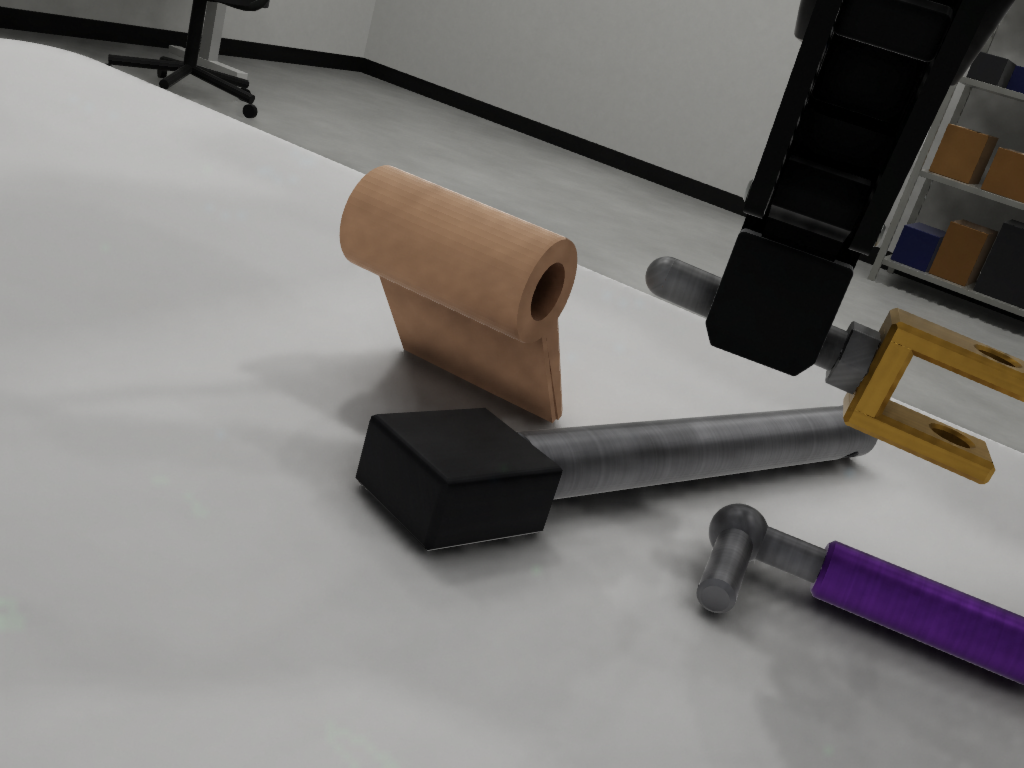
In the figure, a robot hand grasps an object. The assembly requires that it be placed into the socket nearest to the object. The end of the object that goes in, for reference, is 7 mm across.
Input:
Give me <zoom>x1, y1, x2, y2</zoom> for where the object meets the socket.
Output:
<zoom>500, 110, 750, 360</zoom>
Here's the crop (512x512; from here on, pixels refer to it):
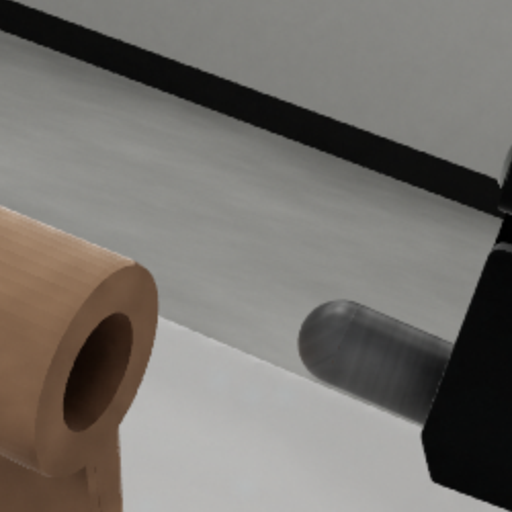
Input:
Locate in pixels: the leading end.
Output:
(301, 325)
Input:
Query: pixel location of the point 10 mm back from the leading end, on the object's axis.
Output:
(414, 374)
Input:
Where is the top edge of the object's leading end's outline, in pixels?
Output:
(316, 293)
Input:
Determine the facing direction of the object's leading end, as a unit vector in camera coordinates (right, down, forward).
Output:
[-0.90, -0.41, 0.17]
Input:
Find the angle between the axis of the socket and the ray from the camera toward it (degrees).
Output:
66
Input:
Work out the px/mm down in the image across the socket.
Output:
11.8
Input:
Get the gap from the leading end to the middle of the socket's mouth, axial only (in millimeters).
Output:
15
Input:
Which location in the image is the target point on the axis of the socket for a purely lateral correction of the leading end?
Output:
(249, 439)
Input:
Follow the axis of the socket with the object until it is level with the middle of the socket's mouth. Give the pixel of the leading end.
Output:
(147, 262)
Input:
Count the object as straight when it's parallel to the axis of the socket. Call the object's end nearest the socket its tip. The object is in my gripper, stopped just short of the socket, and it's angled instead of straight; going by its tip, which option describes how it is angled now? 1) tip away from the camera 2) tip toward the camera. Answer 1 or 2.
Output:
2
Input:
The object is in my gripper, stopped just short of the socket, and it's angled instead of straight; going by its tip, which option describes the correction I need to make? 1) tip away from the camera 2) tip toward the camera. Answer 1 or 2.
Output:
1
